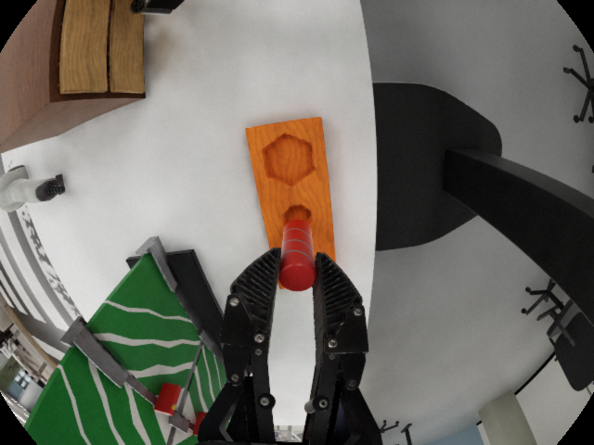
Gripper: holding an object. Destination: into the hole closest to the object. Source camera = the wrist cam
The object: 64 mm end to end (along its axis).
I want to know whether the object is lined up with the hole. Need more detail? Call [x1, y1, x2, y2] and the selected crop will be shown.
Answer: [240, 170, 360, 290]
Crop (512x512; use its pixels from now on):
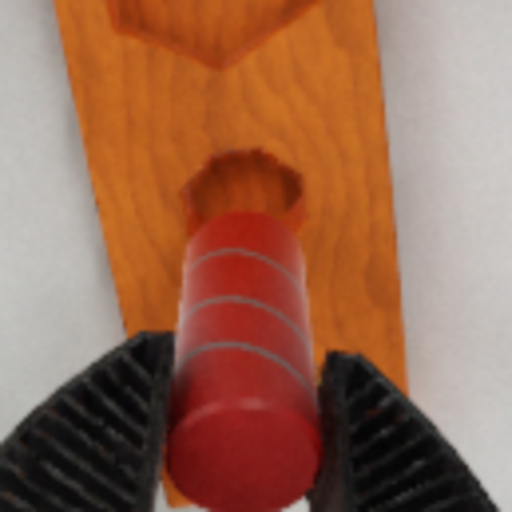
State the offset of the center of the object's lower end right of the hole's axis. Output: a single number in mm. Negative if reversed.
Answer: 0.0
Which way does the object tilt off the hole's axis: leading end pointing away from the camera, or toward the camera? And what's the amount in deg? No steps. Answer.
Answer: toward, 1.4 deg
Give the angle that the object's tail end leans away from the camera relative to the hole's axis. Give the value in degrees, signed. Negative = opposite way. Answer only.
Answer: +1.4
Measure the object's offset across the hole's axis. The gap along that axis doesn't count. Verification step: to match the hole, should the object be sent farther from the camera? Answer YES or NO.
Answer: NO
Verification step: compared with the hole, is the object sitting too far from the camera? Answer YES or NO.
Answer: YES
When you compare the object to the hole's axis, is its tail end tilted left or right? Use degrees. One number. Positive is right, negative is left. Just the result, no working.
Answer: +0.4
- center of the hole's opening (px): (245, 206)
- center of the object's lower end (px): (244, 261)
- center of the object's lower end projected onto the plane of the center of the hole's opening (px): (244, 217)
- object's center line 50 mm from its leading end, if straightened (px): (242, 403)
